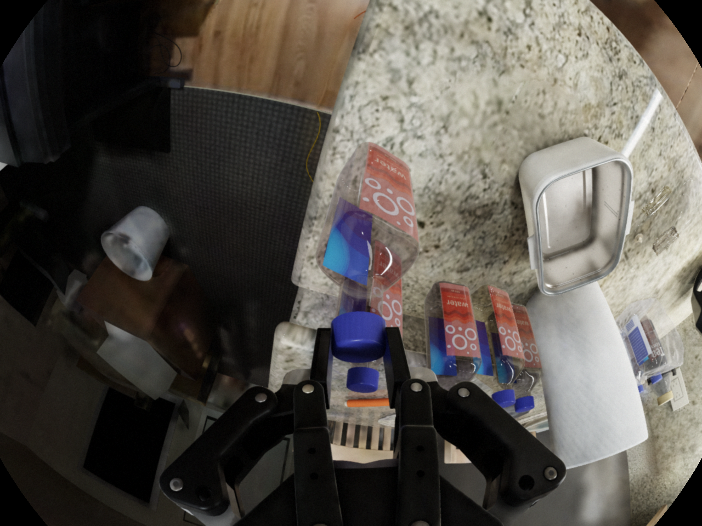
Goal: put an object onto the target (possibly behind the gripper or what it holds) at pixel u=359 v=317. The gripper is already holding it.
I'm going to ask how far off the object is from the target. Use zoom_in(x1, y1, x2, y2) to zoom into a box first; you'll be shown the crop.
zoom_in(320, 280, 420, 380)
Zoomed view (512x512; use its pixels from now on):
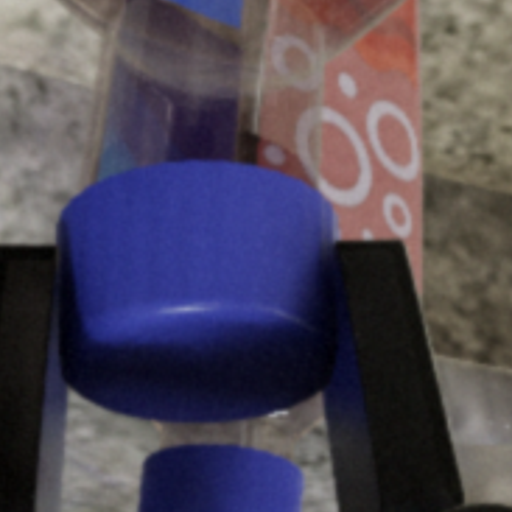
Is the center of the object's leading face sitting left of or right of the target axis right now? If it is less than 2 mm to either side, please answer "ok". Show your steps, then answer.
Leading end at [197, 235], target at [204, 191]
Gap along the axis ≈ 5.7 mm
Pushed straight on, it lands at [202, 191]
Its miss has a component of 2.2 px left
Scale that way ≈ 8.99 px/mm
Offset = 2.2 / 8.99 = 0.2 mm
Answer: ok
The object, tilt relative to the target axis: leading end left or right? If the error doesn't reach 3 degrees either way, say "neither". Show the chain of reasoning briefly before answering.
Leading end at [197, 235]
10 mm back along its center line: [199, 317]
If it were straight, that would be at [189, 316]
The difference has a component of 9.9 px right
At about 9.51 px/mm, that's 9.9 / 9.51 = 1.0 mm
Its tail end leans asin(1.0 / 10) = 6° that way, so its leading end points left
Answer: left
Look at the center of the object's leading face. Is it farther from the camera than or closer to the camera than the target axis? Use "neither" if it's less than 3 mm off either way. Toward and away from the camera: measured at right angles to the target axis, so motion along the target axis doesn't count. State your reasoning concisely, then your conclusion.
Leading end at [197, 235], target at [204, 191]
Gap along the axis ≈ 5.7 mm
Pushed straight on, it lands at [202, 191]
Its miss has a component of 0.5 px farther from the camera
Scale that way ≈ 4.76 px/mm
Offset = 0.5 / 4.76 = 0.1 mm
Answer: neither
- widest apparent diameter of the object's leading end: 283 px
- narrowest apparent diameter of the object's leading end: 138 px
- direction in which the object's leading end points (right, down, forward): [0.00, -0.74, 0.67]
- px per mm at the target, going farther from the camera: 4.8
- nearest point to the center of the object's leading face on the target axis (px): [200, 235]
